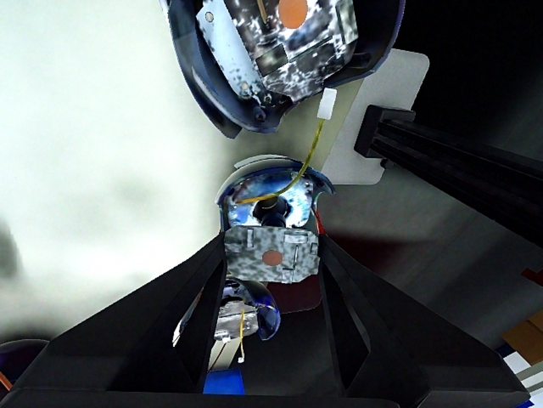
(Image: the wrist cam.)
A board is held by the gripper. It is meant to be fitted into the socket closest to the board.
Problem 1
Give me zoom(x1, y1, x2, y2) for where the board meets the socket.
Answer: zoom(210, 180, 320, 290)
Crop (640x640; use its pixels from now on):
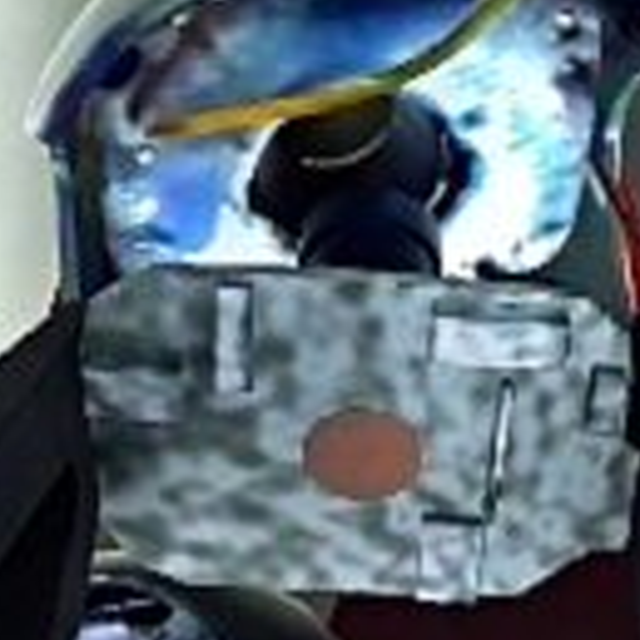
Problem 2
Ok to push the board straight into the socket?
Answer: No. Tilt the board's rear end 11.4 degrees right and 6.8 degrees farther from the camera, pivoting on its leading end. Then slide it straight in.
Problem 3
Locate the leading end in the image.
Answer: (371, 242)
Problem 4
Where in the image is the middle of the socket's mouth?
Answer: (352, 176)
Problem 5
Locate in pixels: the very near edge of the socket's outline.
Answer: (326, 96)
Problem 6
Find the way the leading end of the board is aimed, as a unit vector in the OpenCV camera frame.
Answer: [0.03, -0.50, 0.86]
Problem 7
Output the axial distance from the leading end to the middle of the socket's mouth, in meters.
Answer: 0.0107
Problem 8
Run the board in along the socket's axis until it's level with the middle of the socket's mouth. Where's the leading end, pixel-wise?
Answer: (353, 188)
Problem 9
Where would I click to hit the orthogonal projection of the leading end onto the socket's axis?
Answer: (369, 230)
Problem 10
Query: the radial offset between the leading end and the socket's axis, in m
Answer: 0.0018
